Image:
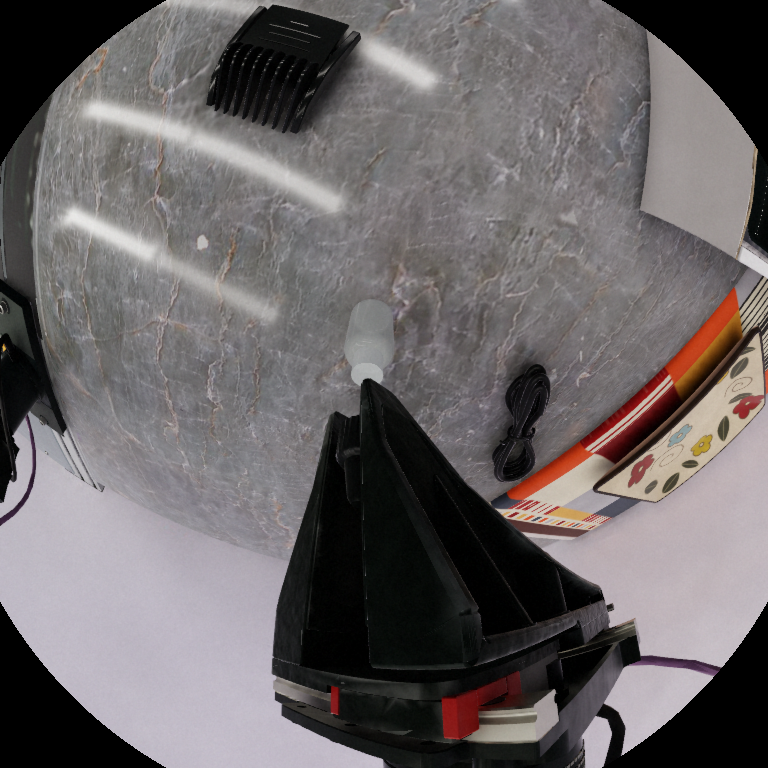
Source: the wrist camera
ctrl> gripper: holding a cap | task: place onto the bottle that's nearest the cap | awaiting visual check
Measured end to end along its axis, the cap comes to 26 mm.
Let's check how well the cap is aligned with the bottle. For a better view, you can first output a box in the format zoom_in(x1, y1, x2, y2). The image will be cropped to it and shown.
zoom_in(280, 350, 500, 570)
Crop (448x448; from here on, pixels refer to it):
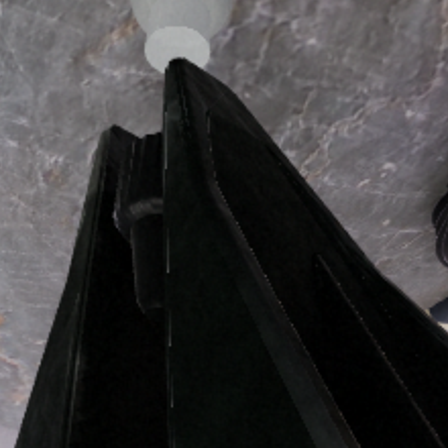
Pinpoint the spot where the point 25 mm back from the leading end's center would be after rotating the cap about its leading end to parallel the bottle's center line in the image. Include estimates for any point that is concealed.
(160, 312)
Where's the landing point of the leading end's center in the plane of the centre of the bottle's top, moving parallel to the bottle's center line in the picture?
(177, 63)
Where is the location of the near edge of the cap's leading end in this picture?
(172, 131)
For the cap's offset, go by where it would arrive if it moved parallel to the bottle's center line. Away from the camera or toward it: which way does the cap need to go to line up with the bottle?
toward
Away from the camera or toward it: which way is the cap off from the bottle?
away
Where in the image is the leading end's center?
(170, 164)
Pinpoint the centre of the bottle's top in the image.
(177, 51)
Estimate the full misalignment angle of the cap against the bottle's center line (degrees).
1°
